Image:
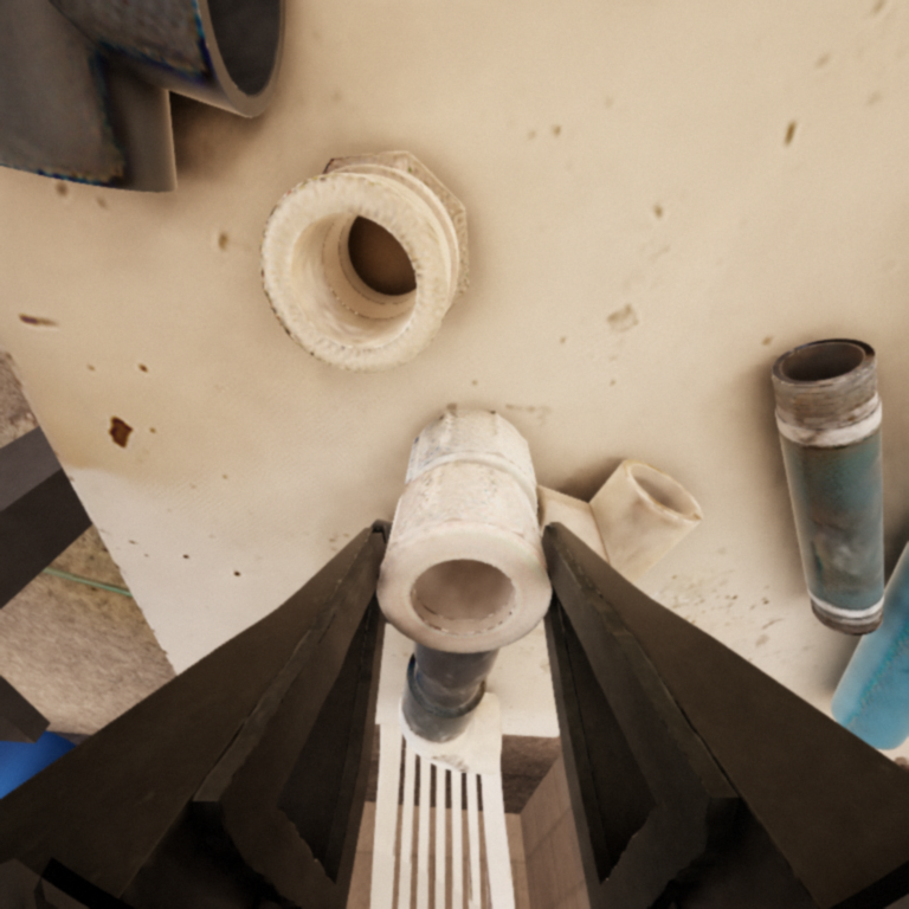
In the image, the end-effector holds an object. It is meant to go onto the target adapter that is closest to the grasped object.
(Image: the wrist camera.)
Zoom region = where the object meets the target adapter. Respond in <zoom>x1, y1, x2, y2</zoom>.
<zoom>330, 370, 590, 630</zoom>
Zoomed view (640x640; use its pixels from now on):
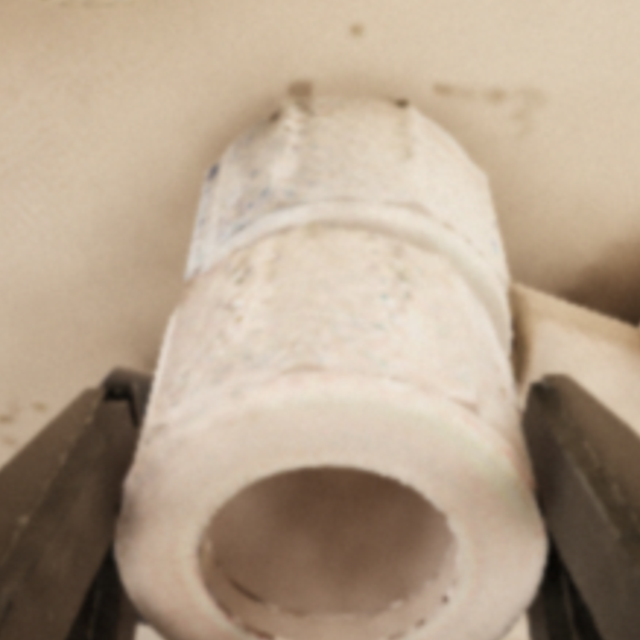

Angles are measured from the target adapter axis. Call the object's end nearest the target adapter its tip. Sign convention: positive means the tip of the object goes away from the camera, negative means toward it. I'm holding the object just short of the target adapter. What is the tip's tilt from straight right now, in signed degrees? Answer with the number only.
5.6

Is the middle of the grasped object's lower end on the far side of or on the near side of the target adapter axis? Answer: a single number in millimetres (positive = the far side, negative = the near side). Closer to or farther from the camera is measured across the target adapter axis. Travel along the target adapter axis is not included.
0.4
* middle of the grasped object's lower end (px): x=330, y=372
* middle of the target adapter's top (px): x=345, y=351
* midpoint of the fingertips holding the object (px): x=328, y=429
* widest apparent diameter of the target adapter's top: 330 px
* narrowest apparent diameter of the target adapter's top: 246 px
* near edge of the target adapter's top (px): x=345, y=215
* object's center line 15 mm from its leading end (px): x=329, y=468
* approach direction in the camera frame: [0.02, -0.57, 0.82]
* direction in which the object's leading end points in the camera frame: [0.02, -0.48, 0.88]
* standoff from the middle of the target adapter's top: 3.0 mm
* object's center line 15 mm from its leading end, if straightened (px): x=329, y=478
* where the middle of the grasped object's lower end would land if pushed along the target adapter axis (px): x=330, y=354
